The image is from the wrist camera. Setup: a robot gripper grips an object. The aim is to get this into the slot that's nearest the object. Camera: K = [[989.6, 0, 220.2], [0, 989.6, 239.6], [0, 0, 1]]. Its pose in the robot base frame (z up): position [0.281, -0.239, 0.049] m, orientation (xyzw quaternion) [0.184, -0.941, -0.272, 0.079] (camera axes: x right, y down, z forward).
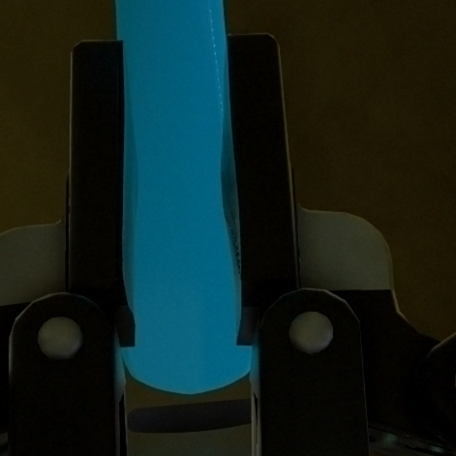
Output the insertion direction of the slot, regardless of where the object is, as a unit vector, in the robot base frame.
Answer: [-0.47, 0.88, 0.00]

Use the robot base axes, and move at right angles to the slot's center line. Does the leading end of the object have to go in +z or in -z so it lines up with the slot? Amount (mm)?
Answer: 0 mm

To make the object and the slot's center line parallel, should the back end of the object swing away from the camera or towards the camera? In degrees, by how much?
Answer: away, 10°

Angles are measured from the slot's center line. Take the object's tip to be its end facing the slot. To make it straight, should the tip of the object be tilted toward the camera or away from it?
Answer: The tip should be tilted 10° toward the camera.

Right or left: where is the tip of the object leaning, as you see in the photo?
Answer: left

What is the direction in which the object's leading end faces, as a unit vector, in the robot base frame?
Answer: [-0.41, 0.90, -0.17]

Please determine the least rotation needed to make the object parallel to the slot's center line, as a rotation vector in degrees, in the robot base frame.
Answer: [9, 5, 3]

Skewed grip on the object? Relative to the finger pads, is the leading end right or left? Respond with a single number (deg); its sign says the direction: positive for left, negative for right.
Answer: -1

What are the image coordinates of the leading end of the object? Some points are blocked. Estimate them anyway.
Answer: [191, 385]

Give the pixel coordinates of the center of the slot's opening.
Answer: [197, 417]

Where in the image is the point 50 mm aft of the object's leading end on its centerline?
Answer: [179, 186]

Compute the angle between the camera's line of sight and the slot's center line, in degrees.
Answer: 47°

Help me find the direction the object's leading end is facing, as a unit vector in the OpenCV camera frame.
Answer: [0.02, 0.74, 0.68]

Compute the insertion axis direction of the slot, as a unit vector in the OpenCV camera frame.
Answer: [0.09, 0.84, 0.54]

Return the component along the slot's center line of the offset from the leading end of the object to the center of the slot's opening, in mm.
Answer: 9 mm

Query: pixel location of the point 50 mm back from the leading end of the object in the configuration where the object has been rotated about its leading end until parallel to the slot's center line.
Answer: [160, 159]

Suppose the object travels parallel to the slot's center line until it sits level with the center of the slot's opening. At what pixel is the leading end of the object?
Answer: [196, 418]
